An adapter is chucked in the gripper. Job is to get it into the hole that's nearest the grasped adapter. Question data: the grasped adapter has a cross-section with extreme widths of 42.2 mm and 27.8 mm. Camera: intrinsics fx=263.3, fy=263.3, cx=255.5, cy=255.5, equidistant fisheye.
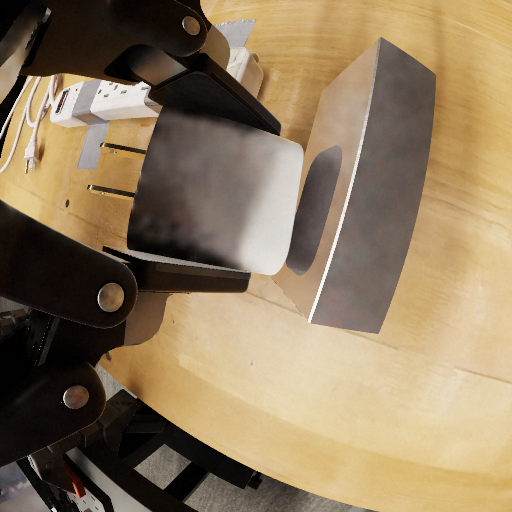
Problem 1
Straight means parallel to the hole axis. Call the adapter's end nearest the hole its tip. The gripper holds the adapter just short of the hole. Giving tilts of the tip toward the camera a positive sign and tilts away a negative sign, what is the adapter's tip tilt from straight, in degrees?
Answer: -10°

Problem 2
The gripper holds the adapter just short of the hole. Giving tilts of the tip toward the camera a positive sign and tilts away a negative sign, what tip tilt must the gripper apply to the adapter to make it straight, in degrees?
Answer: +10°

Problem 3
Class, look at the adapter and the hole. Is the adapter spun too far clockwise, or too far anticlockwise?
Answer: anticlockwise

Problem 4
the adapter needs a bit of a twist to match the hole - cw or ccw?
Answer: cw

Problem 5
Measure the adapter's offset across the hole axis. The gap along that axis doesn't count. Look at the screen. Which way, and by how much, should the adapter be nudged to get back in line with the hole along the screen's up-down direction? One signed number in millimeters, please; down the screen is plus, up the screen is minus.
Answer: -4 mm

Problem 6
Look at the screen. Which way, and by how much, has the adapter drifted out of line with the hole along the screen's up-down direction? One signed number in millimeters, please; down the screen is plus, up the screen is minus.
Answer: +4 mm
